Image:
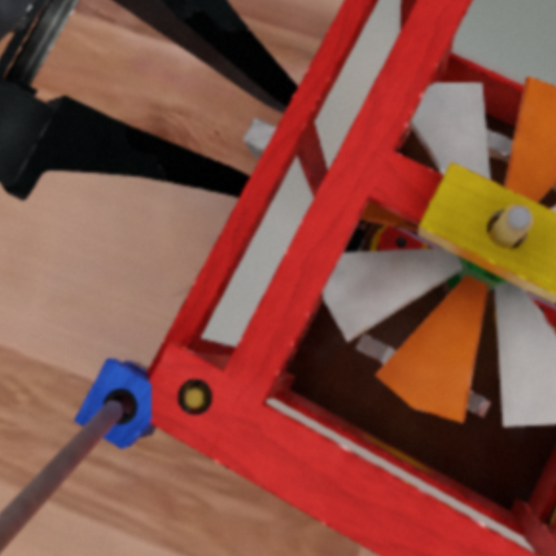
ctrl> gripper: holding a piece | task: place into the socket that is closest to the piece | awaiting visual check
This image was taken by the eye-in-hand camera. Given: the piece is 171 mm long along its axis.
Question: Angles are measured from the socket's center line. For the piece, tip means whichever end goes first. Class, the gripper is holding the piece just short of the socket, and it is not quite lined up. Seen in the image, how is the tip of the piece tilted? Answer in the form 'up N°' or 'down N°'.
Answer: up 14°
